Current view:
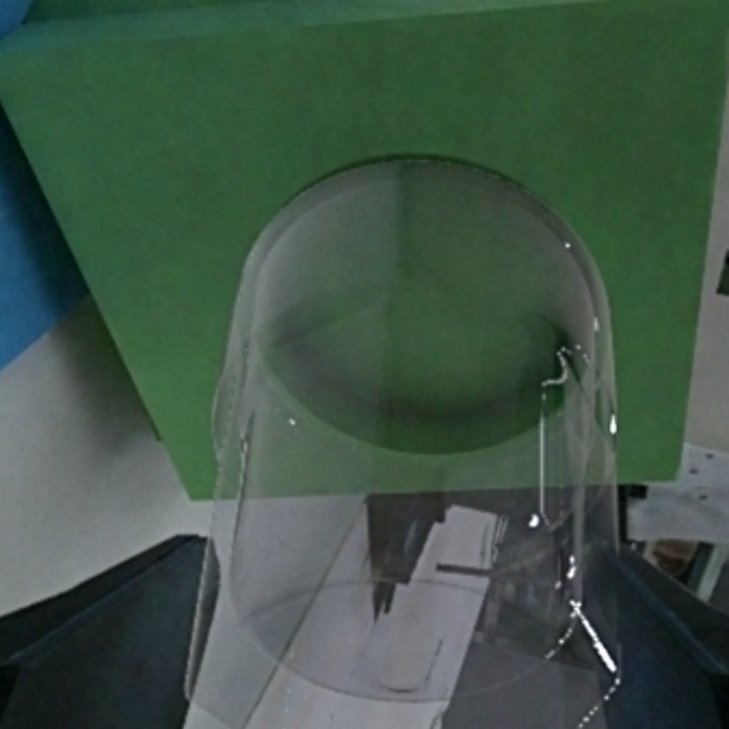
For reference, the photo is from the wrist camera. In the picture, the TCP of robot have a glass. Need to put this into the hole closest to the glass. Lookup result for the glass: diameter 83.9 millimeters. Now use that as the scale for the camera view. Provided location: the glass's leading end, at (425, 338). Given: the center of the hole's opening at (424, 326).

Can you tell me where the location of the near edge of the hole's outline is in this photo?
(446, 155)

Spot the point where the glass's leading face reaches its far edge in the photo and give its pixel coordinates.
(407, 468)

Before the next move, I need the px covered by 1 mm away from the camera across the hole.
3.4

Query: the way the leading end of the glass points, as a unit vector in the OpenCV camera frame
[-0.01, -0.71, 0.71]

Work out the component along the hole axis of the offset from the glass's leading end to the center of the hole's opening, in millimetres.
13.3 mm

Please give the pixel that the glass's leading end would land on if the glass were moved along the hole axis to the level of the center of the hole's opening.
(429, 307)

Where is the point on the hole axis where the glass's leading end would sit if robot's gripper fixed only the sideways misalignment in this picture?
(419, 358)

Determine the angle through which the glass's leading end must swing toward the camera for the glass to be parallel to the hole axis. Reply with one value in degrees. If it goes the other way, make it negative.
-1

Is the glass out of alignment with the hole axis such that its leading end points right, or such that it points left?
Left

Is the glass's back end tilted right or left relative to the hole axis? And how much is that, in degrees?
Right, 2°

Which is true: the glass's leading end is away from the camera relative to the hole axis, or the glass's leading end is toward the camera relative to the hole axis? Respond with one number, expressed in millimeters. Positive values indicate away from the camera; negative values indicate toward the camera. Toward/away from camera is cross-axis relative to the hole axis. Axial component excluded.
-5.5
